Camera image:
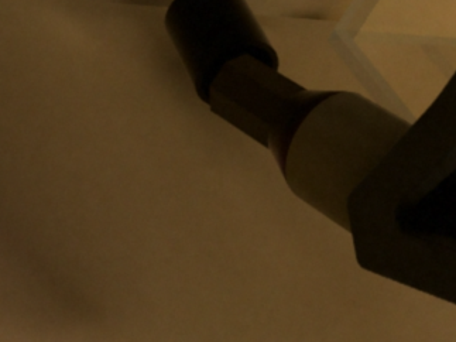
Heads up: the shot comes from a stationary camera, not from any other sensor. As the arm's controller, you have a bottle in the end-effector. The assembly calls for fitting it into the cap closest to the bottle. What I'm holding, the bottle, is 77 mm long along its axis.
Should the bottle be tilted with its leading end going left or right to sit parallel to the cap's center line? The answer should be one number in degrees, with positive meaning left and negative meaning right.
-21.4
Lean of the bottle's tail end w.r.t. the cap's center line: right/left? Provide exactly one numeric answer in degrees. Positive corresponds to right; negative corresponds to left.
21.4
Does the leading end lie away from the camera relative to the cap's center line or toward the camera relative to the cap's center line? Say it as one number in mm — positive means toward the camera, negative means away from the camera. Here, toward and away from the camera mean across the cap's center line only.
4.6
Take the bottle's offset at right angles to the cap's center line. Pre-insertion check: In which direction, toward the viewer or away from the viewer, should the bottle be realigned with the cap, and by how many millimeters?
Away from the viewer, 4.6 mm
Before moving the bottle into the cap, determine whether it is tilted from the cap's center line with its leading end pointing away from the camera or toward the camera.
away
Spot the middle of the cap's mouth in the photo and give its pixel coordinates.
(237, 74)
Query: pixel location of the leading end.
(236, 87)
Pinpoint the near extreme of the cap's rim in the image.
(225, 51)
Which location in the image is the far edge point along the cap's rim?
(249, 96)
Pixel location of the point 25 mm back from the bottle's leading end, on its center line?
(309, 132)
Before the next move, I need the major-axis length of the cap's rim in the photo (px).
76
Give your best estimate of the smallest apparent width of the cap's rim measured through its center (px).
51
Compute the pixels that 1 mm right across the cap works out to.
4.3
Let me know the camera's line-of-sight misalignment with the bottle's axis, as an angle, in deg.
47.7
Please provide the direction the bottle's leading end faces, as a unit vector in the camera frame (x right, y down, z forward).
[-0.70, -0.38, 0.61]
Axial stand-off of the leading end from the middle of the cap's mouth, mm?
7.5 mm
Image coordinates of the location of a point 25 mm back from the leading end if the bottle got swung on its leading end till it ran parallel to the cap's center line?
(277, 163)
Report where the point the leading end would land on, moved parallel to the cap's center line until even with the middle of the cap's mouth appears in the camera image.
(225, 65)
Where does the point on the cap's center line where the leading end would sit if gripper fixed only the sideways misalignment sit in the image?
(248, 95)
